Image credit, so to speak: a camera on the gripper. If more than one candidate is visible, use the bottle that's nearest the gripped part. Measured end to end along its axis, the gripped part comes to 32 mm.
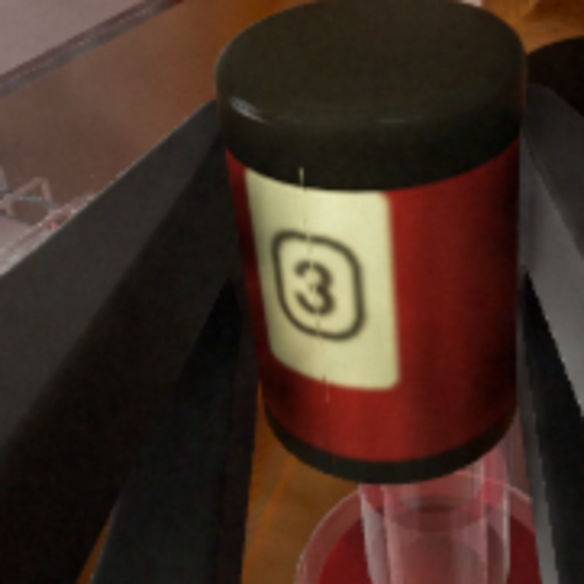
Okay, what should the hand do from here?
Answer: Move the gripped part 3 mm right and 1 mm towards the camera. Then guide it straight on.
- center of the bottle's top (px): x=432, y=472
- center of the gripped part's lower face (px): x=389, y=388
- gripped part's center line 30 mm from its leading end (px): x=368, y=68
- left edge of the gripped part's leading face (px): x=263, y=393
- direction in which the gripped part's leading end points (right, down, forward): [0.09, 0.87, 0.49]
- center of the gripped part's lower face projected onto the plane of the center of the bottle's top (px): x=395, y=460
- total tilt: 1.1 degrees
